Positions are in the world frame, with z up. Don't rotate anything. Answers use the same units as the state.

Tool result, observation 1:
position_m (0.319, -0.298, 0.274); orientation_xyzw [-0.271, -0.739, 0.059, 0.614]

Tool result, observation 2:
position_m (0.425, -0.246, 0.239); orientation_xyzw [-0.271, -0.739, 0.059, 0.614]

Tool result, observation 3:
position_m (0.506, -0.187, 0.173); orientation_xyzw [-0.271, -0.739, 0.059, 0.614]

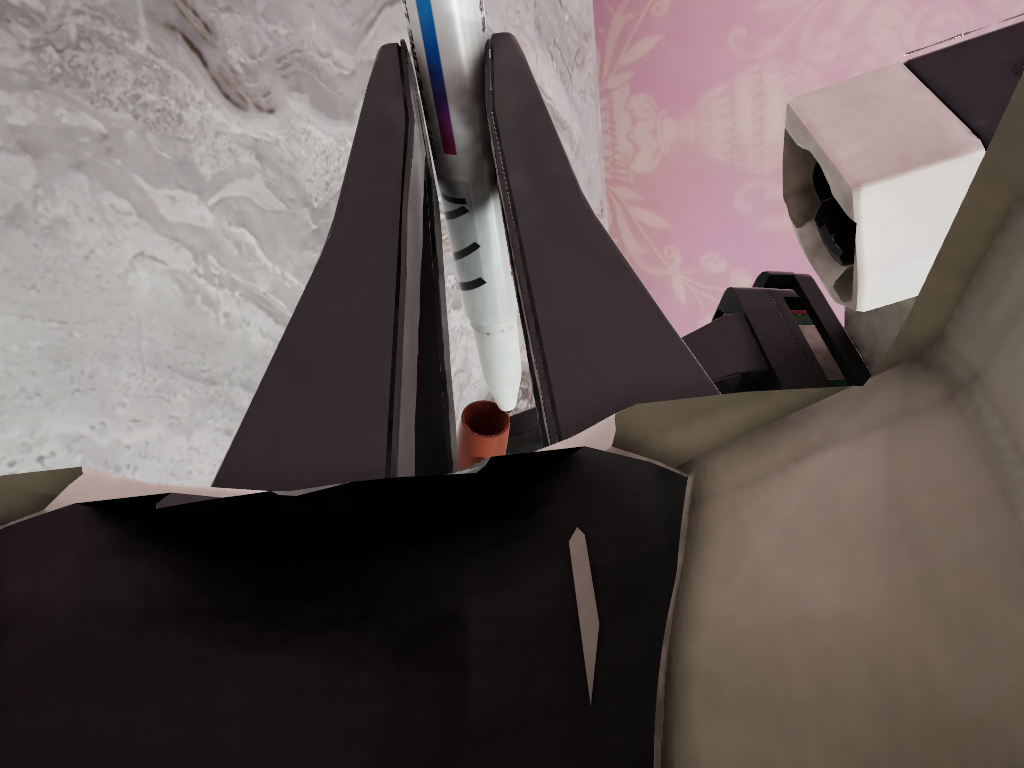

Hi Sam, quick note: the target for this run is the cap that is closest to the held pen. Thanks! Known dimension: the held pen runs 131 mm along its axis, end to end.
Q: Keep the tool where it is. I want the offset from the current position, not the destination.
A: (0.000, 0.000, 0.000)
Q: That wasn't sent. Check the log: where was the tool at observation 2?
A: (0.425, -0.246, 0.239)
